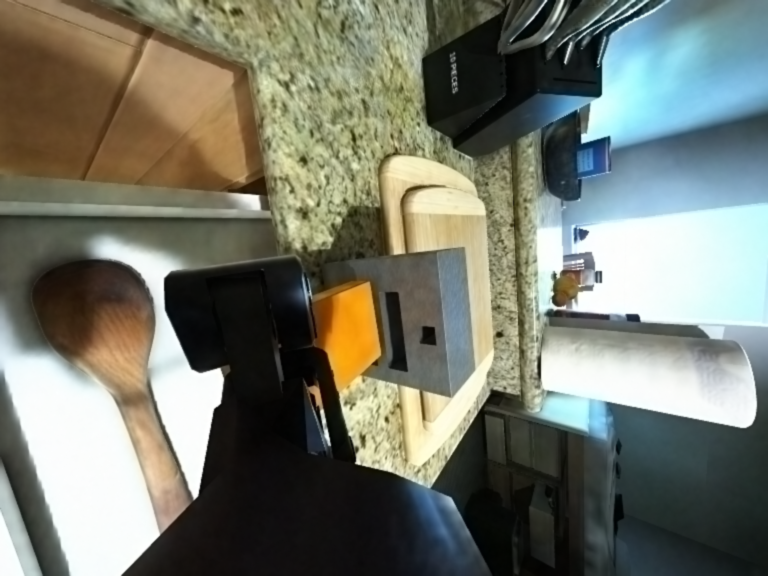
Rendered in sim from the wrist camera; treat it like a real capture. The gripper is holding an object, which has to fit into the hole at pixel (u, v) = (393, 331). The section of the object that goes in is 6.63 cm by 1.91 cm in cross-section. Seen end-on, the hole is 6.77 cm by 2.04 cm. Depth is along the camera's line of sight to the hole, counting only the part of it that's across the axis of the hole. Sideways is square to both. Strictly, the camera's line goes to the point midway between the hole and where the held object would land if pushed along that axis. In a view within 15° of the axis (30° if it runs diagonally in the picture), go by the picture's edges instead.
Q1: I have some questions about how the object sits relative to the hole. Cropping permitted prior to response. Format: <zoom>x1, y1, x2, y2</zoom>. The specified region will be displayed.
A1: <zoom>250, 210, 450, 410</zoom>
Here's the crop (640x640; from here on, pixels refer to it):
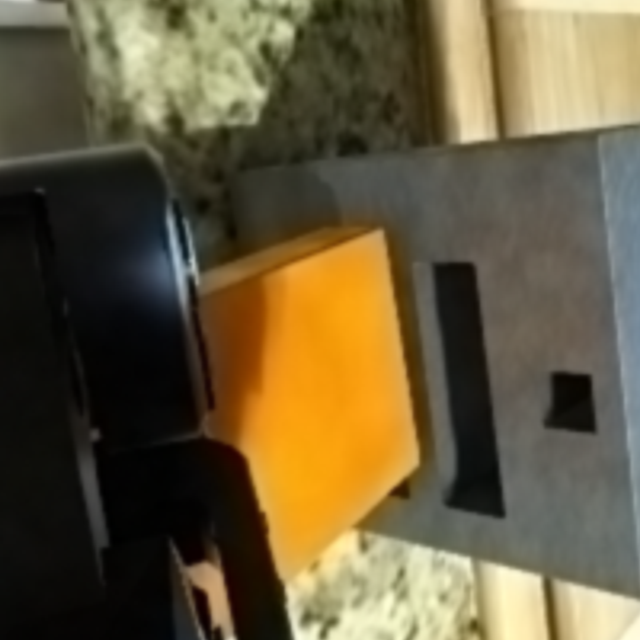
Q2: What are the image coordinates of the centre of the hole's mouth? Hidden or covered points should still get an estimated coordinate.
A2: (458, 390)
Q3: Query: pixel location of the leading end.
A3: (373, 346)
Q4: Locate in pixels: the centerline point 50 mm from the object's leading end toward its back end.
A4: (249, 426)
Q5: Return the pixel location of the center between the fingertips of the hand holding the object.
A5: (130, 475)
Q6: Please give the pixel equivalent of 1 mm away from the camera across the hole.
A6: 2.9
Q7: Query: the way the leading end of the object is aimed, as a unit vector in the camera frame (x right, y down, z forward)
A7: [0.49, -0.25, 0.83]
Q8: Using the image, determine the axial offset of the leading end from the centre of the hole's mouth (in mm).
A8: 8.5 mm
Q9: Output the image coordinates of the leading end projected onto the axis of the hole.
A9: (438, 400)
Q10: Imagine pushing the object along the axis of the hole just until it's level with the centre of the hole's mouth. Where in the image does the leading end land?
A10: (394, 338)
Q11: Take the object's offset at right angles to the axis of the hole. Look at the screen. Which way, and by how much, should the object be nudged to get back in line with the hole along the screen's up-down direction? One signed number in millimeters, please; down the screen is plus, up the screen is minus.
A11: +19.6 mm
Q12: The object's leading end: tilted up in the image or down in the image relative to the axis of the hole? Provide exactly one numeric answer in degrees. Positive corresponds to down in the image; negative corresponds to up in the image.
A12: -7
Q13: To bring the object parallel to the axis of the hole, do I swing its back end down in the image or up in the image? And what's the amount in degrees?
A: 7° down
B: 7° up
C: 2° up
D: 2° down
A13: B
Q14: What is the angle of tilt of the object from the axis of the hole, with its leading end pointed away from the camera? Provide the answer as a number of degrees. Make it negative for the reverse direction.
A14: 5
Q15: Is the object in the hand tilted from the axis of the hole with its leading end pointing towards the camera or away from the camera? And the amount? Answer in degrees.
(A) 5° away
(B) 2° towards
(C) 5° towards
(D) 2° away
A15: A
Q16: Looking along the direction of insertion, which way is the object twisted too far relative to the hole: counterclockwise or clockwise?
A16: clockwise
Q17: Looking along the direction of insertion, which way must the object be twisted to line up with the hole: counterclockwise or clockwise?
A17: counterclockwise
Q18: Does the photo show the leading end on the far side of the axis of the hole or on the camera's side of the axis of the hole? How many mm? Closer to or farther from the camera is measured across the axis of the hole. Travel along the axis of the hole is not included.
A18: Far side, 13.0 mm
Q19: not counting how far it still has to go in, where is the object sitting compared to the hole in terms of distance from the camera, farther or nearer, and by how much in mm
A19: farther, 13.0 mm
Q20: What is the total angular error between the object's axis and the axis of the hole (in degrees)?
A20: 9°
